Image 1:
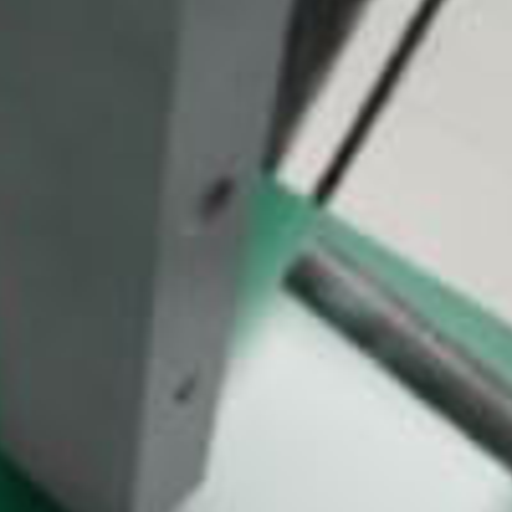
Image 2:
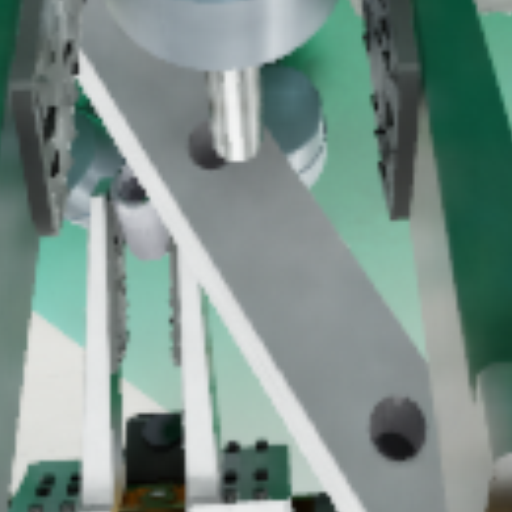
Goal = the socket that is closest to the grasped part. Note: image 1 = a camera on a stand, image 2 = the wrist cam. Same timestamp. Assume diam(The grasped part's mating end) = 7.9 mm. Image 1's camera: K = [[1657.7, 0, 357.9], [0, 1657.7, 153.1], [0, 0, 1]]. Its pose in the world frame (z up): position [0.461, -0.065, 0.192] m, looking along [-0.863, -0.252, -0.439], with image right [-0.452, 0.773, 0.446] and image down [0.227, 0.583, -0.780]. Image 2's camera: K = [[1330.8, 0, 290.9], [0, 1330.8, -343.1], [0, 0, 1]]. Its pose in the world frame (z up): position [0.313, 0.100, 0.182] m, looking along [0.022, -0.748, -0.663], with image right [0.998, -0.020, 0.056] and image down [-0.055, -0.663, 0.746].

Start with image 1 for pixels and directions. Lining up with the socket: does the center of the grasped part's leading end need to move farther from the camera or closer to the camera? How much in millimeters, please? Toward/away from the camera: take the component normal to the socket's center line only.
Farther, 6.8 mm
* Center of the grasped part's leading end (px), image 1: (304, 262)
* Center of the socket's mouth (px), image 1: (209, 206)
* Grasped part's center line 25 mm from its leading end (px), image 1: (477, 401)
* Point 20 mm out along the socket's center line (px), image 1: (338, 308)
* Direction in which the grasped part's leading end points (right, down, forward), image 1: [-0.76, -0.59, 0.27]
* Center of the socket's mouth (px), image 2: (212, 144)
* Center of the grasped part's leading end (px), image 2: (237, 136)
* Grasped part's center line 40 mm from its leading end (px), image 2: (228, 20)
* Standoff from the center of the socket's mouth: 15.0 mm
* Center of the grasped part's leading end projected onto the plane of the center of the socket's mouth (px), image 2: (242, 172)
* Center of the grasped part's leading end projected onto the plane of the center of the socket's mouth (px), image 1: (204, 184)
